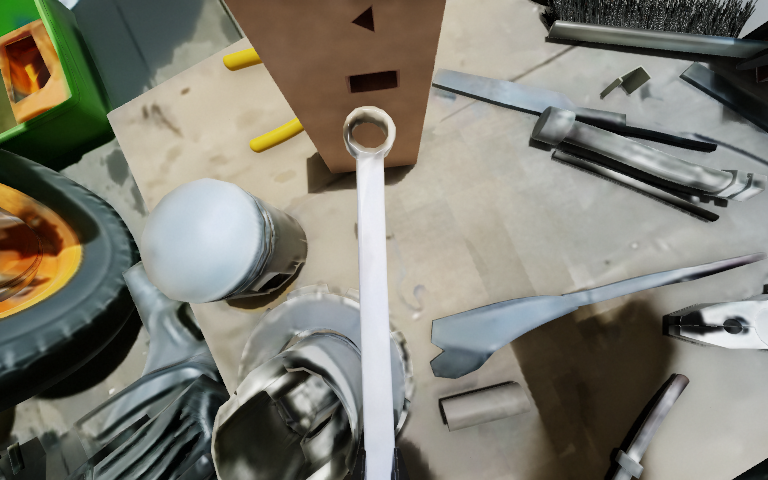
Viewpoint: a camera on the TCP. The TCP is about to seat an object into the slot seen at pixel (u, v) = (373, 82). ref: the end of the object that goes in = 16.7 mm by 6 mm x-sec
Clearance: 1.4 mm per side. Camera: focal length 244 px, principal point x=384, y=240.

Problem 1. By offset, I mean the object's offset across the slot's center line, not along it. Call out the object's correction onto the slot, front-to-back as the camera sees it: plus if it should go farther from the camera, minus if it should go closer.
+14 mm
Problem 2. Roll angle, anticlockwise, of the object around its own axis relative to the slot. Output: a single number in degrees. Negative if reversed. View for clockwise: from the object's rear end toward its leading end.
-11
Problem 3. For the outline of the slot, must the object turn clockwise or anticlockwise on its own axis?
Anticlockwise
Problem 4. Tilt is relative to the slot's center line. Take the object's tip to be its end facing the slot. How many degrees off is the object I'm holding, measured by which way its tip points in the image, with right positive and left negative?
4°
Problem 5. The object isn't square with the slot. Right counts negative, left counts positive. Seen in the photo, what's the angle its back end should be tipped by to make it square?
-4°
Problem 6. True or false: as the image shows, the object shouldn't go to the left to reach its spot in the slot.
True
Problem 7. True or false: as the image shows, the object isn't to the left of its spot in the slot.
False
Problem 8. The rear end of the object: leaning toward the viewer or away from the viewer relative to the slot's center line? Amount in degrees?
Away, 3°
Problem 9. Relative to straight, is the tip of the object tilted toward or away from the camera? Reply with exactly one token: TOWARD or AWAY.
TOWARD
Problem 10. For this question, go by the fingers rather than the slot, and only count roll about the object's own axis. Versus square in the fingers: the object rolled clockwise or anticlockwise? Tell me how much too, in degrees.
Clockwise, 8°
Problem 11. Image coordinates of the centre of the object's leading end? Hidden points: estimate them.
x=368, y=111
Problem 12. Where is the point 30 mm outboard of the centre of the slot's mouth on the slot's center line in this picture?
x=380, y=152
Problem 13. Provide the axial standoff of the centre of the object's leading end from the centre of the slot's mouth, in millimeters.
23 mm
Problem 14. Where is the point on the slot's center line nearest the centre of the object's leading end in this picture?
x=378, y=134
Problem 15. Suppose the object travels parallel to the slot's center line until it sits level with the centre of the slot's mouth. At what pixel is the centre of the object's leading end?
x=363, y=51
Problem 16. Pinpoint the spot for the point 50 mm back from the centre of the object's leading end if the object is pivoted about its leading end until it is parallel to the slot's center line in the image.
x=383, y=263
